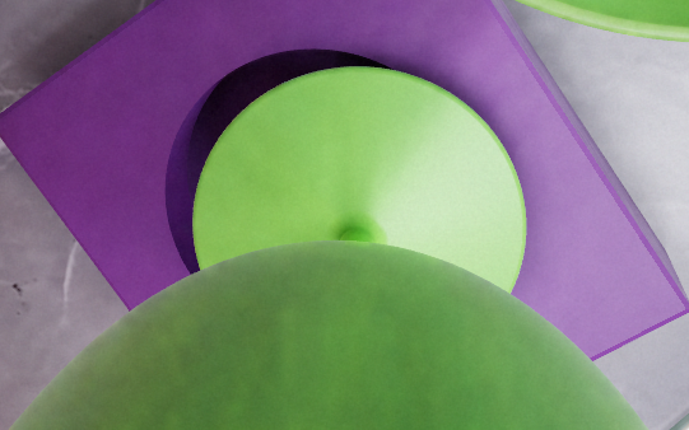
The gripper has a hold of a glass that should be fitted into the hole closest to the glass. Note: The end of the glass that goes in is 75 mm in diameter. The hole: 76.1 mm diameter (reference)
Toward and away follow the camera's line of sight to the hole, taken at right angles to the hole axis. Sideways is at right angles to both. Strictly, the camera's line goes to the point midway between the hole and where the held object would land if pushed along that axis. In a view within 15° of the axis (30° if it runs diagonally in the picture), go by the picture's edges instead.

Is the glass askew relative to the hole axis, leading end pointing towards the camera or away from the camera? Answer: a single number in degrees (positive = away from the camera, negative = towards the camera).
3

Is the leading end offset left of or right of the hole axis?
Right

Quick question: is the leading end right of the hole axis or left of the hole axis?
Right

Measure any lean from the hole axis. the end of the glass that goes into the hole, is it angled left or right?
left

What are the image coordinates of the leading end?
x=357, y=229

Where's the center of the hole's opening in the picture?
x=318, y=205

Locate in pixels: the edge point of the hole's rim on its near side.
x=377, y=62

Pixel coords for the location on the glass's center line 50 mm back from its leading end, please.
x=351, y=326

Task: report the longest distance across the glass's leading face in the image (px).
332 px

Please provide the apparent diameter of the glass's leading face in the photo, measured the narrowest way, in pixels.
311 px

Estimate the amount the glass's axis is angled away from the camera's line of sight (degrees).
20 deg

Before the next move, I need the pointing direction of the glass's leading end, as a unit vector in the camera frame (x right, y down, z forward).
[0.06, -0.24, 0.97]

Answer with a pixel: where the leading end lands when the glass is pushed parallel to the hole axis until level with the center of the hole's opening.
x=364, y=211

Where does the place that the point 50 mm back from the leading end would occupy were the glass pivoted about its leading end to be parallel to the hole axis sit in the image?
x=322, y=330

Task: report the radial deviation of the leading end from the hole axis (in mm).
11 mm
